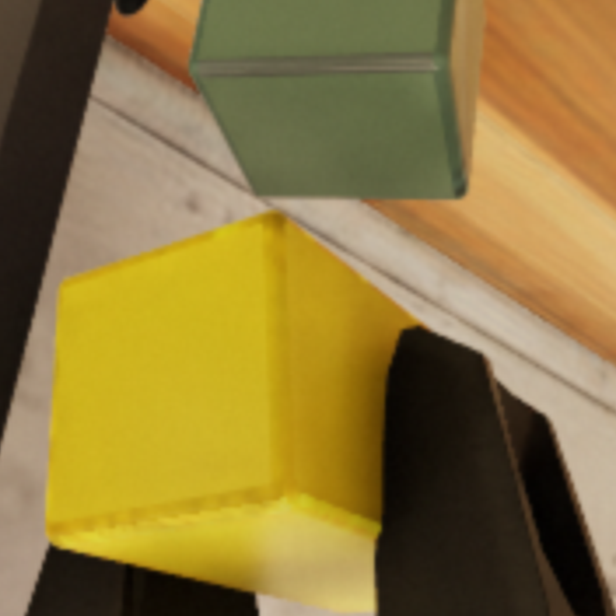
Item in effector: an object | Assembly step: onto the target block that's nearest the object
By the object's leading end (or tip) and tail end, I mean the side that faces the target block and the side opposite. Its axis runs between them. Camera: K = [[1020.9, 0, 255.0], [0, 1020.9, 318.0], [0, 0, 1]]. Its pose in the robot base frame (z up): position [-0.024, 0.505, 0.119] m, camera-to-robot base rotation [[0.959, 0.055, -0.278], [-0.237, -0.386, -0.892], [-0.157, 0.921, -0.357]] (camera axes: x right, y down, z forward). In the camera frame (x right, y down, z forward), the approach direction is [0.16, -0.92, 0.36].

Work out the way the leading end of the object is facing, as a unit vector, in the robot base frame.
[-0.17, -0.01, -0.98]
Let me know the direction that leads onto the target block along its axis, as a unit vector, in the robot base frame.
[0.00, 0.00, -1.00]
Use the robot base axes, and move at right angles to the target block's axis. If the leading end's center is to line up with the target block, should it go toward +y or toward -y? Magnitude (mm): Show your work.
Move to the right ≈ -0.7 mm, along [0.97, -0.24, 0.00]
Move away from the viewer ≈ -12.3 mm, along [-0.24, -0.97, 0.00]
y: -0.7 × -0.24 + -12.3 × -0.97 = 12.1 mm
Answer: +y, 12.1 mm
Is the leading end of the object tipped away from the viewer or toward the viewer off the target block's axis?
Away
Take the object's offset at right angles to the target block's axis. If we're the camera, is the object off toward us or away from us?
away from us
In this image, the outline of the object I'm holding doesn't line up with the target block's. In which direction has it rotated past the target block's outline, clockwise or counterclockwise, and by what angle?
Counterclockwise, 19°.
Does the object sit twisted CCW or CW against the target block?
It sits twisted 19° CCW.
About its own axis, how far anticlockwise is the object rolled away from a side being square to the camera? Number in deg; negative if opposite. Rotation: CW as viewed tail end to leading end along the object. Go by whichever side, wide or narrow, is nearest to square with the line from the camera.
29
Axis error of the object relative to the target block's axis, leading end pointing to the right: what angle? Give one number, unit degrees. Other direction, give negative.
-10
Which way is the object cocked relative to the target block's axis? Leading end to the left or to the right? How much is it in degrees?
Left, 10°
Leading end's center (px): (311, 336)
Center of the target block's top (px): (334, 142)
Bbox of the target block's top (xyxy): [180, 63, 466, 205]
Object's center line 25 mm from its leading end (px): (318, 541)
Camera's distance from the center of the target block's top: 12.3 cm
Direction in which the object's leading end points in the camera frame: [-0.01, -0.91, 0.41]
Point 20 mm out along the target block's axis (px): (311, 296)
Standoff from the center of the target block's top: 20.2 mm
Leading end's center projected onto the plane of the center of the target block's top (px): (332, 192)
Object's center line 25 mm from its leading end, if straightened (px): (281, 540)
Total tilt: 10°
